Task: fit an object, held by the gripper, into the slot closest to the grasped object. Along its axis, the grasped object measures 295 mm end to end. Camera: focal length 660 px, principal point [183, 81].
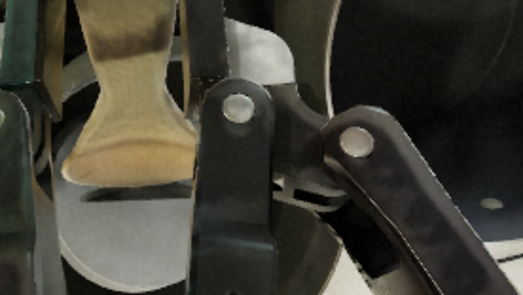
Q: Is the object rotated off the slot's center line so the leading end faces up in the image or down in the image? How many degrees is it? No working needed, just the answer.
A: down, 1°

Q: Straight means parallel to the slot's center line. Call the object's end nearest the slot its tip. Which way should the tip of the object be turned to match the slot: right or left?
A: Left

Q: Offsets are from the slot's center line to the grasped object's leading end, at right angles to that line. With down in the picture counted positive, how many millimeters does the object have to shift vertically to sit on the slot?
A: 1.7 mm

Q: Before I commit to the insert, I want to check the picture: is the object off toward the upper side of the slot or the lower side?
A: It's off toward the upper side in the picture.

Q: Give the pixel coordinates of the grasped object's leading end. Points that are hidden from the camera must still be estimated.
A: [140, 181]

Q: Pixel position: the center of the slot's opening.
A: [144, 190]

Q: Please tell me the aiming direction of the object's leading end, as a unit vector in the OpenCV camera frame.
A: [-0.04, 0.37, 0.93]

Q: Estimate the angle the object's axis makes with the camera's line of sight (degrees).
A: 13°

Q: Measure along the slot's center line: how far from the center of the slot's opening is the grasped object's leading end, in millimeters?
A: Unclear from this far: probably 0 to 22 mm. A closer look would settle it.

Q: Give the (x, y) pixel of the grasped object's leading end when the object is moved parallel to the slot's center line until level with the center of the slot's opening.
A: [136, 186]
